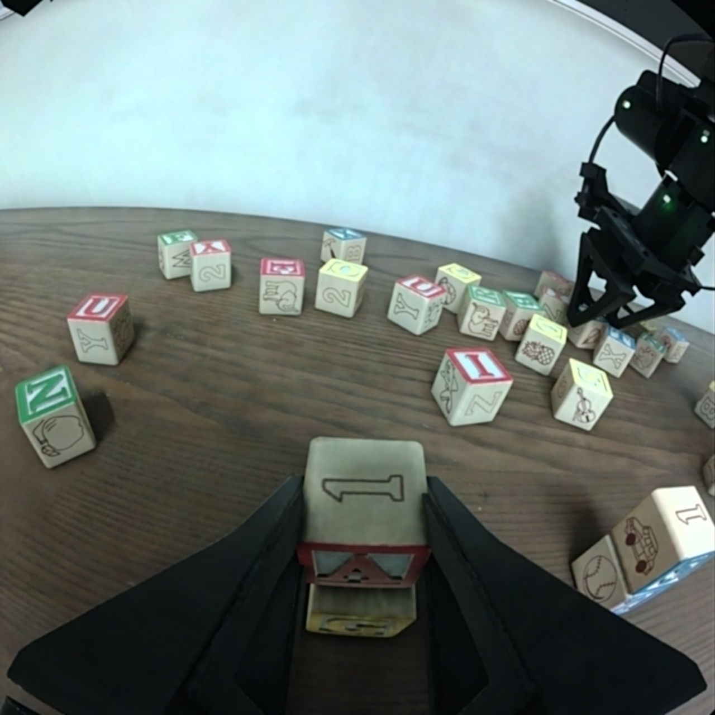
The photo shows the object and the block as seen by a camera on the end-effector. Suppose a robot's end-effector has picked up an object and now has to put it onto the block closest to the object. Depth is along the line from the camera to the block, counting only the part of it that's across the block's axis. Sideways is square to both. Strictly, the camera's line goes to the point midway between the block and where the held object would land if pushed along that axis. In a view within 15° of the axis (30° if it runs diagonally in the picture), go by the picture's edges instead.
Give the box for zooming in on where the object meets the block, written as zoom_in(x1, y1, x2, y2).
zoom_in(230, 400, 490, 660)
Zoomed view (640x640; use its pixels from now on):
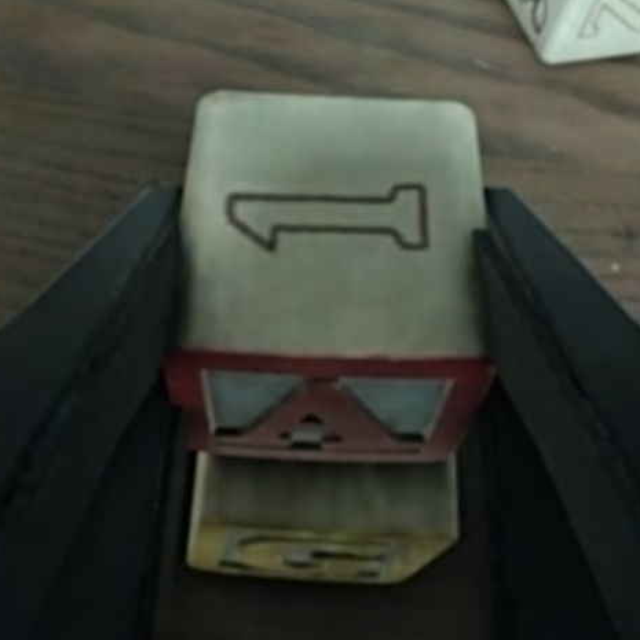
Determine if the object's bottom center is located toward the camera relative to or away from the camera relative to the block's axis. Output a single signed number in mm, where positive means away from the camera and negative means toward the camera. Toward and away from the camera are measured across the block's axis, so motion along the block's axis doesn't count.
6
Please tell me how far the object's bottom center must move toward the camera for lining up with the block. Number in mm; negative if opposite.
6
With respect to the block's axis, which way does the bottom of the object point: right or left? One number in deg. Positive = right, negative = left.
7
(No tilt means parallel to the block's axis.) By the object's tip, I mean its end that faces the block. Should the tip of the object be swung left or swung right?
It should be swung left.
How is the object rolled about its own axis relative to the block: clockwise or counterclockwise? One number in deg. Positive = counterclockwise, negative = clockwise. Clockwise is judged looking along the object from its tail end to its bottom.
0
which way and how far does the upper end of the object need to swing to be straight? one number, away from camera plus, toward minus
+4°
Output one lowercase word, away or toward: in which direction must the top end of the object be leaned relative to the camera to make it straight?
away
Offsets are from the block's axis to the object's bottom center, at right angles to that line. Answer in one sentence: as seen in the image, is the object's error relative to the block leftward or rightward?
Its error is leftward.
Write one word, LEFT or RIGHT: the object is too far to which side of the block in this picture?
LEFT
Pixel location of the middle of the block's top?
[338, 415]
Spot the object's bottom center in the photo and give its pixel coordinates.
[321, 345]
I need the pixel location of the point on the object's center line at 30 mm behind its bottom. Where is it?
[335, 215]
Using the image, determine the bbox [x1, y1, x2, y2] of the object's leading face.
[188, 235, 446, 463]
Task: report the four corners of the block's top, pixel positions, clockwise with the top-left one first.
[228, 294], [449, 317], [459, 538], [204, 522]
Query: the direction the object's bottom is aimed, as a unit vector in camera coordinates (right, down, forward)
[-0.04, 0.80, 0.60]
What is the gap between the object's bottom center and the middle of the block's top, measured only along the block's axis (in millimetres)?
4 mm
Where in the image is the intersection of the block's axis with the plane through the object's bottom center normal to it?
[344, 404]
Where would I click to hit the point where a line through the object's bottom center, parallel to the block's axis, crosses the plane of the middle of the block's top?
[315, 359]
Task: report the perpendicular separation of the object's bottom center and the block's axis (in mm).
8 mm
